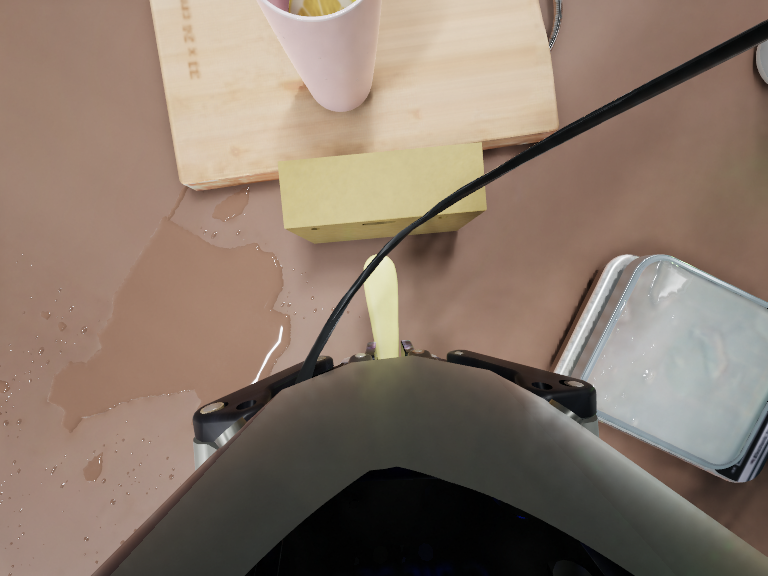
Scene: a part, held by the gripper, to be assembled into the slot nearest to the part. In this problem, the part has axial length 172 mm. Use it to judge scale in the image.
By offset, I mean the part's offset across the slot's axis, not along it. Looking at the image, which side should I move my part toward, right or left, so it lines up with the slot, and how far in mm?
Right, 2.7 mm
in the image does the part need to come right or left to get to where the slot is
right
